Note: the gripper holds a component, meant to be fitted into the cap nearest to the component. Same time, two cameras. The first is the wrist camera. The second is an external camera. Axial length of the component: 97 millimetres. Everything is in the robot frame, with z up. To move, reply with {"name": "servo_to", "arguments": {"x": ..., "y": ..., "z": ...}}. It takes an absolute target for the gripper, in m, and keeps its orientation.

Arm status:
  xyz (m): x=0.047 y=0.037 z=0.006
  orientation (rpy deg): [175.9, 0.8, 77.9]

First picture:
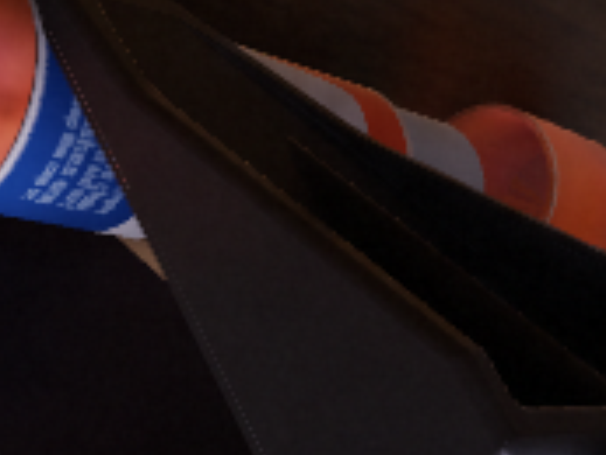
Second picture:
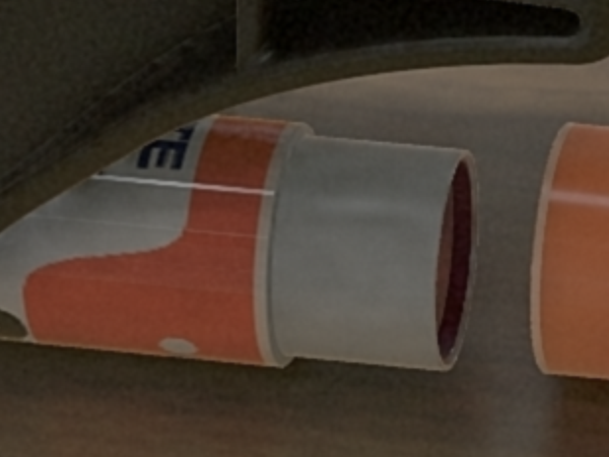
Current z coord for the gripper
0.006
